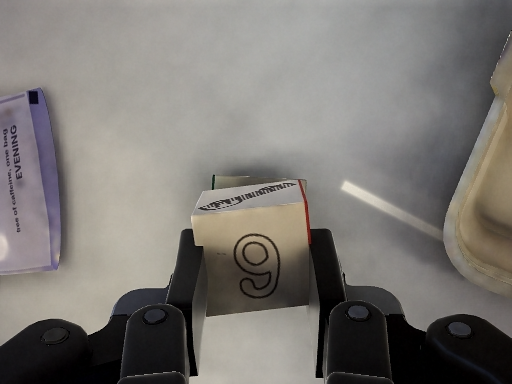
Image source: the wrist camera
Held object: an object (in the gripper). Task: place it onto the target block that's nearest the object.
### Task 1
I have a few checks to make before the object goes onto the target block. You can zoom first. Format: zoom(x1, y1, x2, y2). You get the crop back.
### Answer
zoom(130, 130, 310, 310)
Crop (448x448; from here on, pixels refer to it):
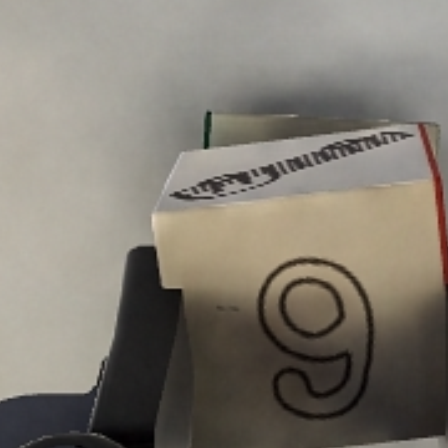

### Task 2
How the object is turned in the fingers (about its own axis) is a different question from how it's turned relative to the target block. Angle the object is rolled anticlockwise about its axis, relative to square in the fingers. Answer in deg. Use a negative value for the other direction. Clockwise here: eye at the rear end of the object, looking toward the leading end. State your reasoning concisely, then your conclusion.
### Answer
Across its leading end, its midline runs from [193, 262] to [435, 233]
Square in the fingers, that would run from [192, 248] to [436, 246]
So it's rolled about 7° anticlockwise
Answer: 7

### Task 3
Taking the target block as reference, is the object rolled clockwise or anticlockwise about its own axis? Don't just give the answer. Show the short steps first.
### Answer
Across its leading end, its midline runs from [193, 262] to [435, 233]
Matched to the target block, that would run from [192, 240] to [435, 254]
So it's rolled about 10° anticlockwise
Answer: anticlockwise

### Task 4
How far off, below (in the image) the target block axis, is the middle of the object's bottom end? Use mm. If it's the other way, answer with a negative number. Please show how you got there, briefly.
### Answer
Leading end at [314, 247], target block at [315, 228]
Gap along the axis ≈ 9.0 mm
Pushed straight on, it lands at [316, 241]
Its miss has a component of 13.6 px toward the bottom of the picture
Scale that way ≈ 7.51 px/mm
Offset = 13.6 / 7.51 = 1.8 mm
Answer: 1.8

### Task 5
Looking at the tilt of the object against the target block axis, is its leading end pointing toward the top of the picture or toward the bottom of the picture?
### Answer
up

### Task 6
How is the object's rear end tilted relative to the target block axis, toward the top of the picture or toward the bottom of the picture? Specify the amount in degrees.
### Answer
down, 11 deg

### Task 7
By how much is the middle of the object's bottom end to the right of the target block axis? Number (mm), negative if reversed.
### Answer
0.1

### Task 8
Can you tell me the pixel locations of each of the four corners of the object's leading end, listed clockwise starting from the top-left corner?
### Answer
[177, 151], [423, 121], [447, 340], [209, 368]

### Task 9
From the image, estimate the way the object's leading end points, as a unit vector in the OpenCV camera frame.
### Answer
[0.00, -0.21, 0.98]

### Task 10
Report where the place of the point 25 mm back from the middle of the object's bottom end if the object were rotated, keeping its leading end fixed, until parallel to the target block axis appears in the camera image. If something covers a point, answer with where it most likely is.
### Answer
[308, 267]
